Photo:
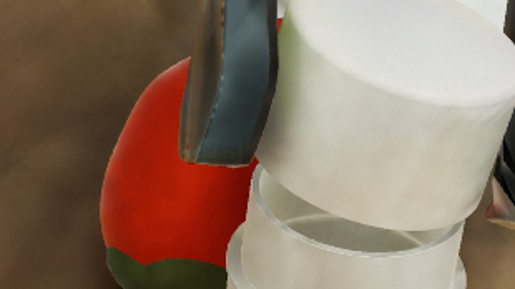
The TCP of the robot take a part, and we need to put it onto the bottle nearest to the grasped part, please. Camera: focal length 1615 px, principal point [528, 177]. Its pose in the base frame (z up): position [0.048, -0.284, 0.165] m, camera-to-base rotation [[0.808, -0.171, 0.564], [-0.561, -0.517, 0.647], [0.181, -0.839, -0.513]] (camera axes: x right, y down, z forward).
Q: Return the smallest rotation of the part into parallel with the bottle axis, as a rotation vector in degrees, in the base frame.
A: [-4, -8, 0]
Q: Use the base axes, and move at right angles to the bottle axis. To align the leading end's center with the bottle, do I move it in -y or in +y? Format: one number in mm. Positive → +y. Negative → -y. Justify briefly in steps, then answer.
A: Move right ≈ -0.1 mm, along [0.83, -0.56, 0.00]
Move away from the camera ≈ -0.4 mm, along [0.56, 0.83, 0.00]
y: -0.1 × -0.56 + -0.4 × 0.83 = -0.3 mm
Answer: -0.3
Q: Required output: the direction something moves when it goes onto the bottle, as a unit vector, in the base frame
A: [0.00, 0.00, -1.00]
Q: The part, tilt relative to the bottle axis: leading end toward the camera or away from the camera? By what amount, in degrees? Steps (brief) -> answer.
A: If it were straight, the part would be seen about 59° from end-on
It's seen about 60° from end-on
Its top leans 60 - 59 = 1° away from the camera, so its leading end points toward the camera
Answer: toward, 1°
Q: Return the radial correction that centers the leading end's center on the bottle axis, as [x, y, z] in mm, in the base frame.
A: [-0.3, -0.3, 0.0]
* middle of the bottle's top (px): [360, 191]
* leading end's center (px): [366, 157]
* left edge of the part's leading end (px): [245, 121]
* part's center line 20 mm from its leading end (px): [410, 29]
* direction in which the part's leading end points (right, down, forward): [-0.33, 0.81, 0.48]
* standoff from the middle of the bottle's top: 5.3 mm
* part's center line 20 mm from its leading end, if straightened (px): [386, 25]
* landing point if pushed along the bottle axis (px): [361, 190]
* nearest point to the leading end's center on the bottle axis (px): [365, 158]
